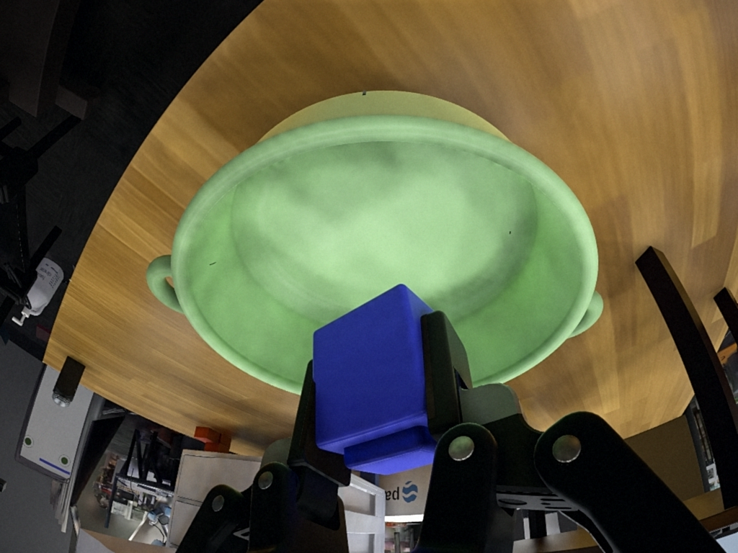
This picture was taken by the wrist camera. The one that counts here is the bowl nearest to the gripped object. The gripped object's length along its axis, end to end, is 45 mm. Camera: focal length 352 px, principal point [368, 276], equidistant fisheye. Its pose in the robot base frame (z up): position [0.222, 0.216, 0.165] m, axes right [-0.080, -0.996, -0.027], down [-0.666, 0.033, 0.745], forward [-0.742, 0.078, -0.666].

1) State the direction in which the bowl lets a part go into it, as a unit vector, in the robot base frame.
[0.00, 0.00, -1.00]
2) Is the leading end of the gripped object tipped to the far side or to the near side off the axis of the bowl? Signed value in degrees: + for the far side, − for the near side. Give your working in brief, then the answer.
If it were straight, the gripped object would be seen about 57° from end-on
It's seen about 56° from end-on
Its back end leans 57 - 56 = 1° to the near side, so its leading end points to the far side
So: 1
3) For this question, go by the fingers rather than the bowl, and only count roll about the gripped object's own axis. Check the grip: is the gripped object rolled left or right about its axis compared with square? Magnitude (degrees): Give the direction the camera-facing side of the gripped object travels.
left, 7°
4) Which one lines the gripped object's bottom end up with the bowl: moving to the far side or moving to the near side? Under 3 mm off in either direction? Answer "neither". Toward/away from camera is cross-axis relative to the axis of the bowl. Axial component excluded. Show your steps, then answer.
Leading end at [383, 328], bowl at [384, 332]
Gap along the axis ≈ 4.4 mm
Pushed straight in, it lands at [383, 317]
Its miss has a component of 15.0 px to the near side
Scale that way ≈ 1.59 px/mm
Offset = 15.0 / 1.59 = 9.4 mm
So: far side
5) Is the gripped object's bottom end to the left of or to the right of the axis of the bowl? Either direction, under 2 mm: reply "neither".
neither
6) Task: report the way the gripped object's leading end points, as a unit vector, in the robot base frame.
[-0.02, 0.11, -0.99]
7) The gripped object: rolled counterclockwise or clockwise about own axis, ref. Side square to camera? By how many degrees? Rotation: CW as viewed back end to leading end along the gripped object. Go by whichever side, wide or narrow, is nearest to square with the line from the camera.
counterclockwise, 32°
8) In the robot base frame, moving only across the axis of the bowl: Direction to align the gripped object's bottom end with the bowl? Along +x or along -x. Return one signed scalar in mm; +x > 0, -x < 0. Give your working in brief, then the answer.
Move right ≈ 0.2 mm, along [-0.05, -1.00, 0.00]
Move to the far side ≈ 9.4 mm, along [-1.00, 0.05, 0.00]
x: 0.2 × -0.05 + 9.4 × -1.0 = -9.4 mm
So: -9.4
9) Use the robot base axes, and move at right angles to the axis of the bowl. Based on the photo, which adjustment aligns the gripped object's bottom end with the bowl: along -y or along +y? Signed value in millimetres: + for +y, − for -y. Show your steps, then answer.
Move right ≈ 0.2 mm, along [-0.05, -1.00, 0.00]
Move to the far side ≈ 9.4 mm, along [-1.00, 0.05, 0.00]
y: 0.2 × -1.0 + 9.4 × 0.05 = 0.3 mm
So: 0.3
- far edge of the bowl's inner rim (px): [383, 405]
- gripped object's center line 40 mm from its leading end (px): [399, 445]
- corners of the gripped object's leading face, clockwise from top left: [310, 330], [401, 278], [452, 325], [370, 364]
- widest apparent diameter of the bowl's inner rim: 404 px
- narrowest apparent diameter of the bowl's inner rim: 262 px
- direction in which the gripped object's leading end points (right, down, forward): [-0.09, -0.72, 0.68]
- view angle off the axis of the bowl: 57°
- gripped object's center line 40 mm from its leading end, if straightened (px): [382, 447]
